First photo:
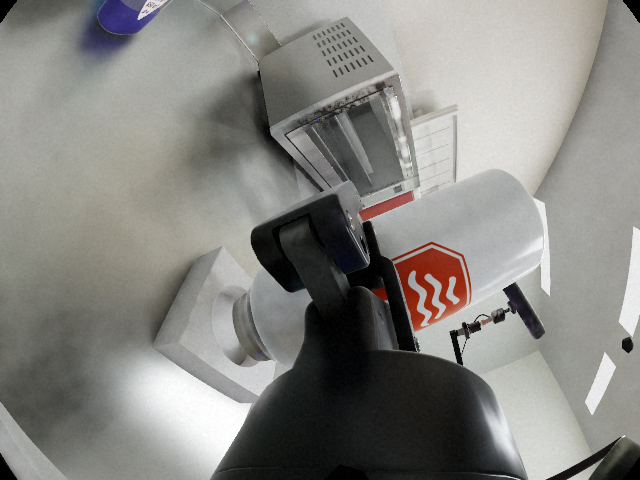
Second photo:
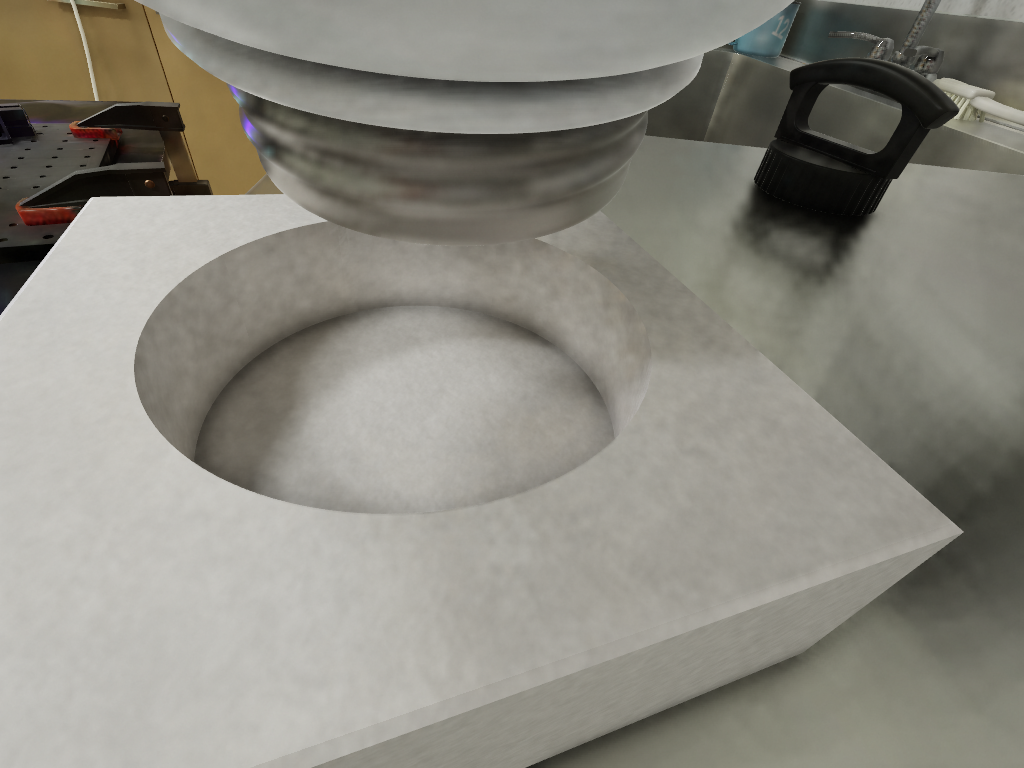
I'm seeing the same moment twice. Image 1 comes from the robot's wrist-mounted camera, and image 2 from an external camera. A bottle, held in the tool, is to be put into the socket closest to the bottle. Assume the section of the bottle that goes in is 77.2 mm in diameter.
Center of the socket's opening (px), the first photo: (242, 325)
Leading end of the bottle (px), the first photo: (252, 328)
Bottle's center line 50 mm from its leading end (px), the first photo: (307, 309)
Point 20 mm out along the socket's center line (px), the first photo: (259, 321)
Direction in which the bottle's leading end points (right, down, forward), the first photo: [-0.91, 0.39, 0.12]
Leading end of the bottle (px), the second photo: (451, 141)
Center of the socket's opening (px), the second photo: (417, 310)
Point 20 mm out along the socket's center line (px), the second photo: (413, 187)
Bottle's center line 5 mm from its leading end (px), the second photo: (451, 107)
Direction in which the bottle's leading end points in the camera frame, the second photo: [-0.09, 0.62, 0.78]
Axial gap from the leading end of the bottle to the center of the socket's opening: 22.2 mm
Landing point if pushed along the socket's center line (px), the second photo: (449, 266)
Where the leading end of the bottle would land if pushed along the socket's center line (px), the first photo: (232, 333)
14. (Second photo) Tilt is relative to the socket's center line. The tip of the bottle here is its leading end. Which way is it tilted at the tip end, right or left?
right
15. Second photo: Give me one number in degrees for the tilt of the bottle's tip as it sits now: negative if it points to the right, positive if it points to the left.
-2°
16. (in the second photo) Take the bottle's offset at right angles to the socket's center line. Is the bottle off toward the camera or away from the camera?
away from the camera
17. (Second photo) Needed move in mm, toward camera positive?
15.6 mm
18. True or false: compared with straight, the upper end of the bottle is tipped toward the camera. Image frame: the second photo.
True
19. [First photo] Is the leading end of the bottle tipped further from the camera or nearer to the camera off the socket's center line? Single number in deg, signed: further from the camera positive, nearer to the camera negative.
-10
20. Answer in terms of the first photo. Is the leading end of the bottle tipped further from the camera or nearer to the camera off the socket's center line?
Nearer
